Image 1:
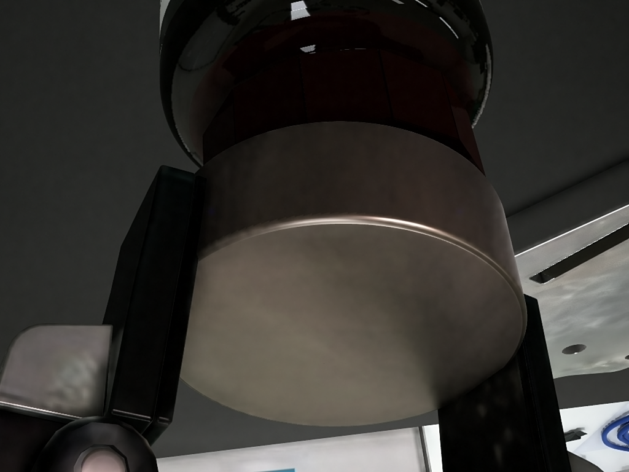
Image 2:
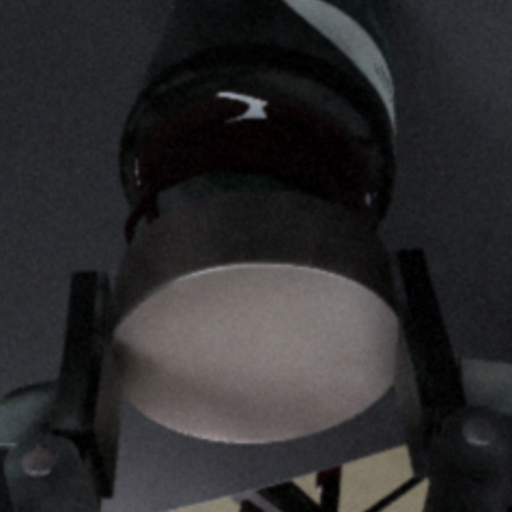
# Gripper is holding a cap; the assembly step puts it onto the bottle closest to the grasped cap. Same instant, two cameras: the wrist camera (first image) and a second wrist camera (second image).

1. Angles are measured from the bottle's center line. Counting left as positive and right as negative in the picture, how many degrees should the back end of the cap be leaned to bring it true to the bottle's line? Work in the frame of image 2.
9°
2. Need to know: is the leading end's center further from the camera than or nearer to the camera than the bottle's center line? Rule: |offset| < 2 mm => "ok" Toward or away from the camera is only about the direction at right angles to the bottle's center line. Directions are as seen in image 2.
ok
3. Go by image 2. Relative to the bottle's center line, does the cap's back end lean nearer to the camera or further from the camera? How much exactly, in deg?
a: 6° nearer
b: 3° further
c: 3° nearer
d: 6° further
b
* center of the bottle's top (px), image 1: (345, 212)
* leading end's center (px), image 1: (335, 248)
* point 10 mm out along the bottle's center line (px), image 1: (353, 262)
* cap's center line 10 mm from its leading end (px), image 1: (337, 298)
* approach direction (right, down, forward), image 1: [-0.10, -0.84, 0.54]
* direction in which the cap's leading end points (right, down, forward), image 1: [0.00, -0.76, 0.65]
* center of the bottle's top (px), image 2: (240, 258)
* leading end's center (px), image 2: (253, 292)
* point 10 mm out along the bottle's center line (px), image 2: (233, 292)
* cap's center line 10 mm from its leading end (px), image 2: (256, 331)
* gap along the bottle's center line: 8.7 mm
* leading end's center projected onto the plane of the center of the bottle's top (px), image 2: (258, 262)
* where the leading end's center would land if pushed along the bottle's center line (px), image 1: (330, 205)
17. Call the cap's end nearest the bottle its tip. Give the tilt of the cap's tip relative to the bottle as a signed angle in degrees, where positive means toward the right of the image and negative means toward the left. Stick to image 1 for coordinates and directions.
+5°
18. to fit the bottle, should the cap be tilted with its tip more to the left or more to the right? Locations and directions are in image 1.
left
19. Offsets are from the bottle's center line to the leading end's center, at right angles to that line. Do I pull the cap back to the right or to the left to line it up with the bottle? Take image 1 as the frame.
right
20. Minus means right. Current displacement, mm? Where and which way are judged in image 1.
2.5 mm
